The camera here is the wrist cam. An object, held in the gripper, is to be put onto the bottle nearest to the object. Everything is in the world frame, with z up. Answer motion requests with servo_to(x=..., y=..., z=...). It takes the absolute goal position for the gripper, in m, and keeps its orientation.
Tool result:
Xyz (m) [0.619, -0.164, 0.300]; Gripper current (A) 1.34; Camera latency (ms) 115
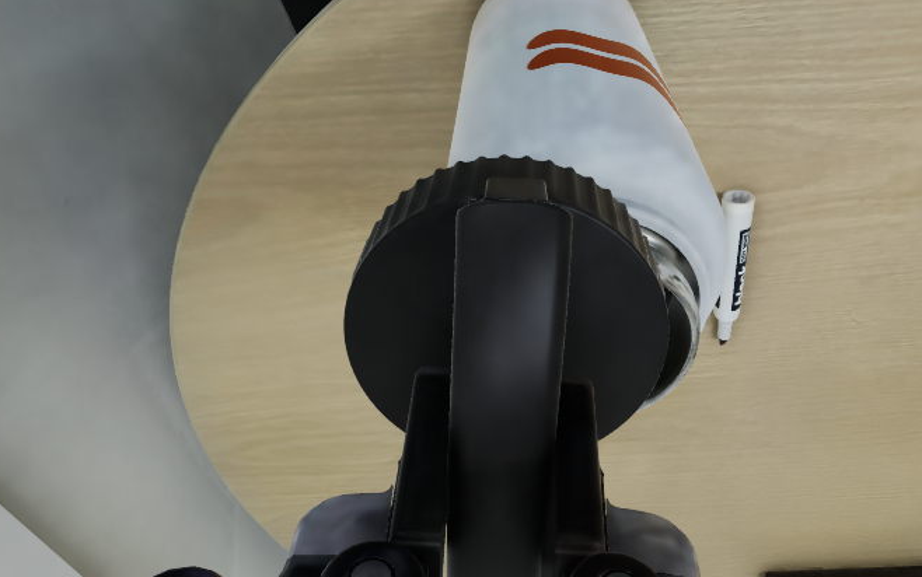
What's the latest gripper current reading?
1.34 A

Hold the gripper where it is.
servo_to(x=0.619, y=-0.164, z=0.300)
